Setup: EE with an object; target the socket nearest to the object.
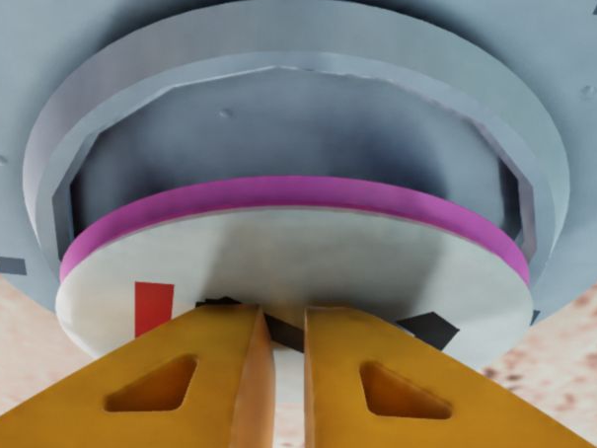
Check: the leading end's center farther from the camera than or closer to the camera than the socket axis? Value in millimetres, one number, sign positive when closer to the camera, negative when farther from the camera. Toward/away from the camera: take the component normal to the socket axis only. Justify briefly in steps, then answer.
Leading end at (293, 295), socket at (293, 253)
Gap along the axis ≈ 5.0 mm
Pushed straight in, it lands at (295, 251)
Its miss has a component of 2.6 px closer to the camera
Scale that way ≈ 6.82 px/mm
Offset = 2.6 / 6.82 = 0.4 mm
Answer: 0.4

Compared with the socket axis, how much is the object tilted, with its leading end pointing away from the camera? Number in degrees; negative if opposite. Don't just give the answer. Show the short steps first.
If it were straight, the object would be seen about 54° from end-on
It's seen about 65° from end-on
Its tail end leans 65 - 54 = 11° farther from the camera, so its leading end points closer to the camera
Answer: -11

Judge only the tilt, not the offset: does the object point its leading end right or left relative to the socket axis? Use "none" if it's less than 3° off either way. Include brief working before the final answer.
Leading end at (293, 295)
10 mm back along its center line: (293, 405)
If it were straight, that would be at (291, 396)
The difference has a component of 2.0 px right
At about 12.24 px/mm, that's 2.0 / 12.24 = 0.2 mm
Its tail end leans asin(0.2 / 10) = 1° that way, so its leading end points left
Answer: none
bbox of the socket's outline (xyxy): [60, 77, 530, 371]
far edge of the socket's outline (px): (290, 373)
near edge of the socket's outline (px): (298, 71)
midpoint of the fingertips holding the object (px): (280, 338)
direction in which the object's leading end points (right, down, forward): [0.01, -0.89, 0.45]
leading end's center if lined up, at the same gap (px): (292, 298)
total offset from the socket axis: 0.4 mm
